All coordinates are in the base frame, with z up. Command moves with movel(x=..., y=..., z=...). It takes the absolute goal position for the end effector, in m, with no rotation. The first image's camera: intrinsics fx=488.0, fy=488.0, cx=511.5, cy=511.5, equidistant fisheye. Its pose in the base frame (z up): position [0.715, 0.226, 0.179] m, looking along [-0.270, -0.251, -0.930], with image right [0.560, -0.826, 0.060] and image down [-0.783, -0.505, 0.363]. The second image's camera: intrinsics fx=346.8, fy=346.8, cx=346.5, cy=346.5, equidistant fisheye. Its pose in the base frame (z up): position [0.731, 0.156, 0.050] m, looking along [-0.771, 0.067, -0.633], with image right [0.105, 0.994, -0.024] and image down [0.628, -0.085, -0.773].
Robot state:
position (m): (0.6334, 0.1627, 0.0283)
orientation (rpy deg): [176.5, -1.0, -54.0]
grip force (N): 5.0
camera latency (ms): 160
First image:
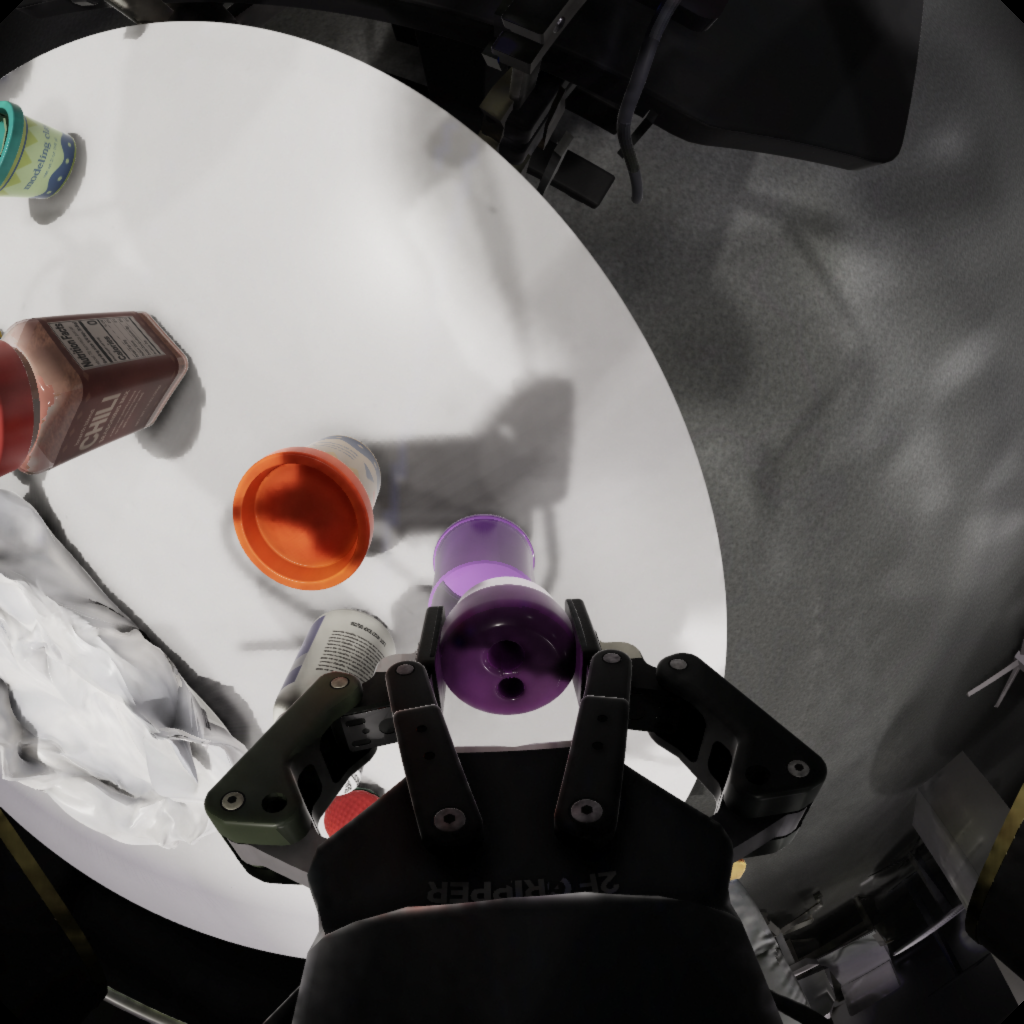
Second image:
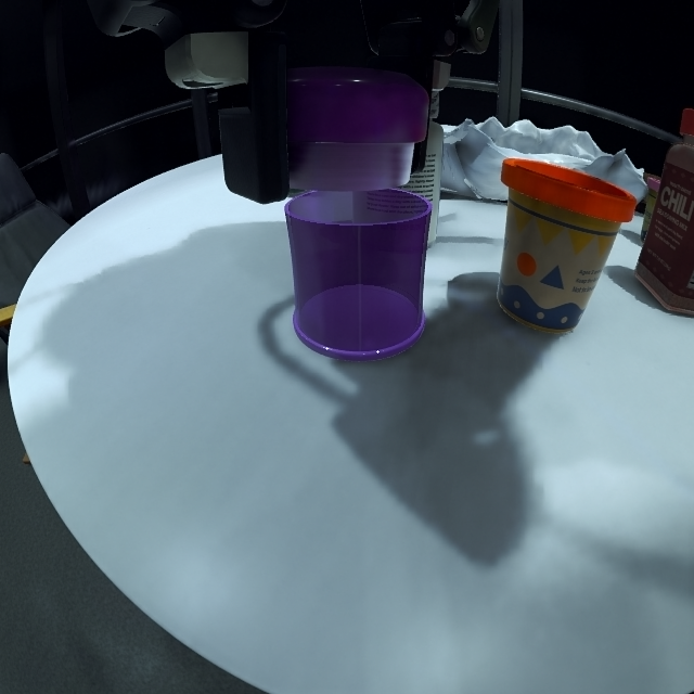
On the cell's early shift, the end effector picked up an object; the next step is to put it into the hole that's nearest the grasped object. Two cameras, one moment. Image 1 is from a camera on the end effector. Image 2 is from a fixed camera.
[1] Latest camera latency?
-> 160 ms
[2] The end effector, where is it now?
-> (0.6334, 0.1627, 0.0283)
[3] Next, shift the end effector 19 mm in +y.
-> movel(x=0.6334, y=0.1817, z=0.0283)
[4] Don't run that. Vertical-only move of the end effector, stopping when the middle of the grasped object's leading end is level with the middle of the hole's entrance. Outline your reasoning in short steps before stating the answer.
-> Now at (0.6334, 0.1627, 0.0283)
Move by (0.0000, 0.0000, -0.0101)
x: 0.6334 + 0.0000 = 0.6334
y: 0.1627 + 0.0000 = 0.1627
z: 0.0283 - 0.0101 = 0.0182
=> movel(x=0.6334, y=0.1627, z=0.0182)
